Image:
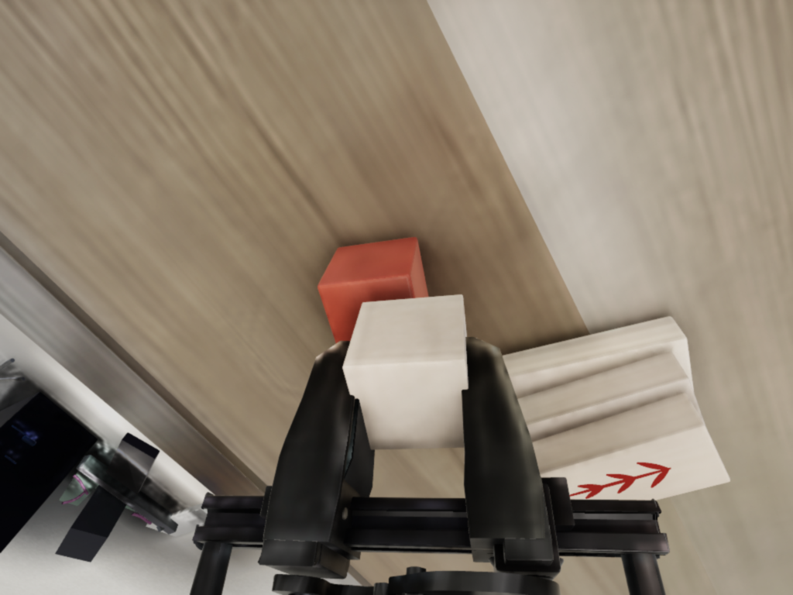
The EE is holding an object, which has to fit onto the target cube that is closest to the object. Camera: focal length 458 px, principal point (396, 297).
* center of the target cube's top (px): (372, 320)
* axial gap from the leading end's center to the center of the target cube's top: 7.6 mm
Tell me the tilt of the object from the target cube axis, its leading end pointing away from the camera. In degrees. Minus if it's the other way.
0
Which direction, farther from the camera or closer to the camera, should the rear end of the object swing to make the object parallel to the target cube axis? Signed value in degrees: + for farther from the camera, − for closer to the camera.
0
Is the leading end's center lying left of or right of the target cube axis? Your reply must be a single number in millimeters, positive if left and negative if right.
-14.7
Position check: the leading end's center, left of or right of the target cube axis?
right
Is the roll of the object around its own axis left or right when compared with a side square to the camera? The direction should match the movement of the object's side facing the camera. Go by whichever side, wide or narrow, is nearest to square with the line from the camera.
left
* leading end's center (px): (418, 338)
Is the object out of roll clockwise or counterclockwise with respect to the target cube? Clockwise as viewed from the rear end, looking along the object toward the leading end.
clockwise
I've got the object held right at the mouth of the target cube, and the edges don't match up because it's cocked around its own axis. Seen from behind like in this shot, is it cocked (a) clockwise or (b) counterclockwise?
a
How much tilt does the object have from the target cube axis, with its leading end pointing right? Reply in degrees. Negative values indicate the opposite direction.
-1
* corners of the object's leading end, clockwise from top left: (361, 301), (462, 293), (470, 373), (379, 377)
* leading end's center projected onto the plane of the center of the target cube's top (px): (420, 324)
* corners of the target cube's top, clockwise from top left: (315, 285), (409, 274), (426, 352), (339, 359)
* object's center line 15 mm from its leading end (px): (414, 372)
